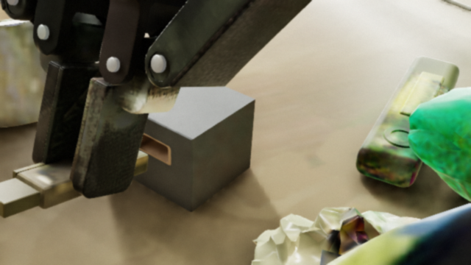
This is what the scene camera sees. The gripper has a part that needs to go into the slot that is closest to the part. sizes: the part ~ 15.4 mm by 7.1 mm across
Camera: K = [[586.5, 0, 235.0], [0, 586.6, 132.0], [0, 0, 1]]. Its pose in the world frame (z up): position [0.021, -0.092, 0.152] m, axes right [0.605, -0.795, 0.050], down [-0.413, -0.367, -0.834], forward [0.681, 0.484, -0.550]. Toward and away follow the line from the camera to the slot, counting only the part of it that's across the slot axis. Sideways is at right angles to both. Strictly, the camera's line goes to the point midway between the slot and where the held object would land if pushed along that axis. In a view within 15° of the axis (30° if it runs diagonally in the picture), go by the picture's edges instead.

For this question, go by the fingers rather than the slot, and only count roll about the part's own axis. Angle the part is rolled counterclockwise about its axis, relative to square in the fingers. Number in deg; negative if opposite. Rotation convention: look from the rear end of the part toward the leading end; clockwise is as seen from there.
3
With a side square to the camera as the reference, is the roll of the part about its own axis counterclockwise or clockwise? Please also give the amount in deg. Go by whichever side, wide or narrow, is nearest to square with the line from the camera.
Clockwise, 33°
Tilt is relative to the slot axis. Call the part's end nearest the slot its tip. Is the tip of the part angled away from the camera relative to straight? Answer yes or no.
yes
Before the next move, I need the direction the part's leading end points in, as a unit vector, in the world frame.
[0.97, -0.01, -0.23]
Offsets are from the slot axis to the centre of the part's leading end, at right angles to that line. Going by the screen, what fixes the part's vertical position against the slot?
Bring it lower
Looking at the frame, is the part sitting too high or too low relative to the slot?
Too high
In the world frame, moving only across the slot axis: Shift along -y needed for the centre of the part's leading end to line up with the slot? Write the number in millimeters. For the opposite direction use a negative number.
-4
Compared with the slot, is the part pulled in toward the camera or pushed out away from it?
Pulled in
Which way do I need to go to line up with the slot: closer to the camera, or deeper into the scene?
Deeper into the scene.
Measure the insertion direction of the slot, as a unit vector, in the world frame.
[1.00, 0.00, 0.00]
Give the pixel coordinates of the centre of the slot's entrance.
[152, 147]
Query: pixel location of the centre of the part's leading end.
[133, 155]
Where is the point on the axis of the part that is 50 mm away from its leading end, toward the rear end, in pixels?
[9, 196]
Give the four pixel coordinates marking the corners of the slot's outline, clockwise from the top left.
[137, 131], [168, 146], [168, 163], [138, 147]
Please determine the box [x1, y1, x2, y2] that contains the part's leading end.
[117, 139, 150, 171]
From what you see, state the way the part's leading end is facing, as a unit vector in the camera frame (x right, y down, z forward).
[0.58, -0.21, 0.79]
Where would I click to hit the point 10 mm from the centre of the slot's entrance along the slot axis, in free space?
[133, 158]
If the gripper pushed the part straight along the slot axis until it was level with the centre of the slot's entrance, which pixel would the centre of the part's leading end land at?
[160, 138]
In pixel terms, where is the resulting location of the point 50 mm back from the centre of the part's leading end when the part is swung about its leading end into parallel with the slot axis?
[12, 228]
